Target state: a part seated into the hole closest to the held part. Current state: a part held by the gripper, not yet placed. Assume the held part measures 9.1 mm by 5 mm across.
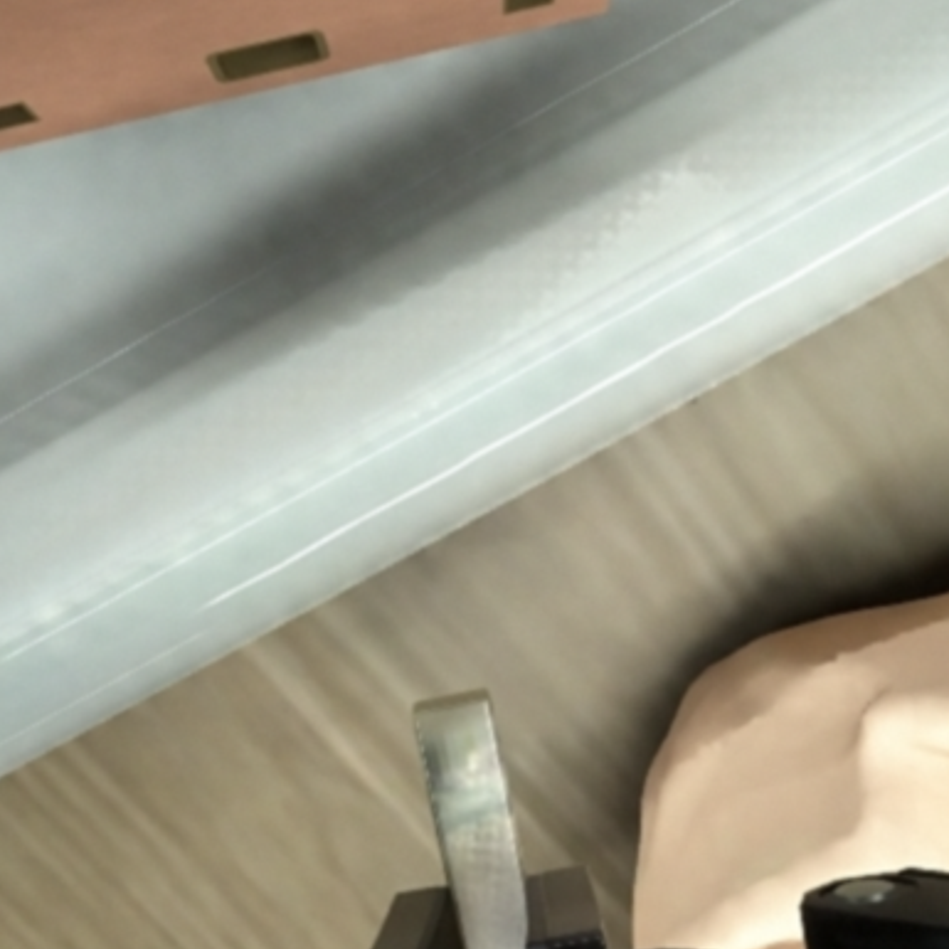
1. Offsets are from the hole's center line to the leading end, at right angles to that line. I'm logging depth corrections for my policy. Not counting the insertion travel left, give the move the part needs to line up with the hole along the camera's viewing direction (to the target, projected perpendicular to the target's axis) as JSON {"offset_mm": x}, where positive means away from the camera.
{"offset_mm": -1.8}
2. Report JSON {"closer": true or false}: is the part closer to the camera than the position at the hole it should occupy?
{"closer": false}
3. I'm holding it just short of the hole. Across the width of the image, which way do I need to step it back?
To the left.
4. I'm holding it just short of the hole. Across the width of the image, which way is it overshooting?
To the right.
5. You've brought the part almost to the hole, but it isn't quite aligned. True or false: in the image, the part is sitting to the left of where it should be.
False
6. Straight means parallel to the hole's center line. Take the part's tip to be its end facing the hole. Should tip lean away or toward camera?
away
